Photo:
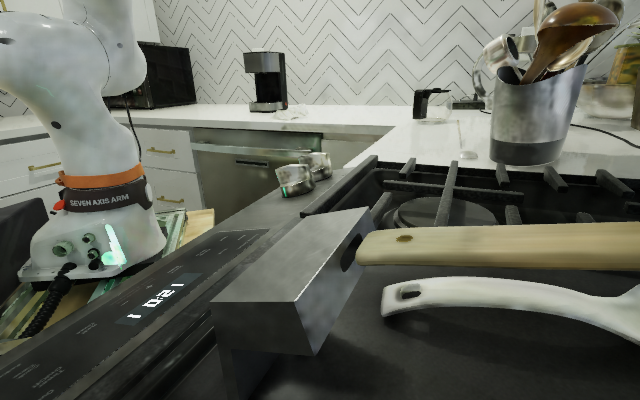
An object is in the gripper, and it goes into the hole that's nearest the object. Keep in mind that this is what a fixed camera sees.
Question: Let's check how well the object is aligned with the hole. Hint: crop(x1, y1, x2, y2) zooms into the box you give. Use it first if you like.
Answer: crop(260, 40, 620, 400)
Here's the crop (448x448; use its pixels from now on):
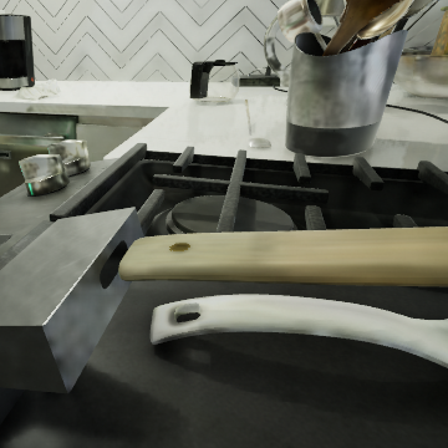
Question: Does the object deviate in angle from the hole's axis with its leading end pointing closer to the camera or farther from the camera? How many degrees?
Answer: 1° closer
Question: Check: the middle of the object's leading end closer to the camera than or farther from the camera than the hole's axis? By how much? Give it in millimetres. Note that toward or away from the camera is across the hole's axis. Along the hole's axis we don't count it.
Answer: 3.2 mm closer
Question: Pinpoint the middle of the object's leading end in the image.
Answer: (129, 257)
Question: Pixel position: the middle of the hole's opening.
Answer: (114, 262)
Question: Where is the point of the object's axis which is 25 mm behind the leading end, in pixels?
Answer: (203, 255)
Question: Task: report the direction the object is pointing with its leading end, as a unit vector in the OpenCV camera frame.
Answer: [-0.87, 0.09, 0.49]
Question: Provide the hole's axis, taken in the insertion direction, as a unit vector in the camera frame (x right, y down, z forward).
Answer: [-0.86, 0.16, 0.49]
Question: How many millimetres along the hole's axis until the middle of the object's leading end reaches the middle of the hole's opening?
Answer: 7.0 mm
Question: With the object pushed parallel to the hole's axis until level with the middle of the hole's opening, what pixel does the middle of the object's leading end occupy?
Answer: (110, 259)
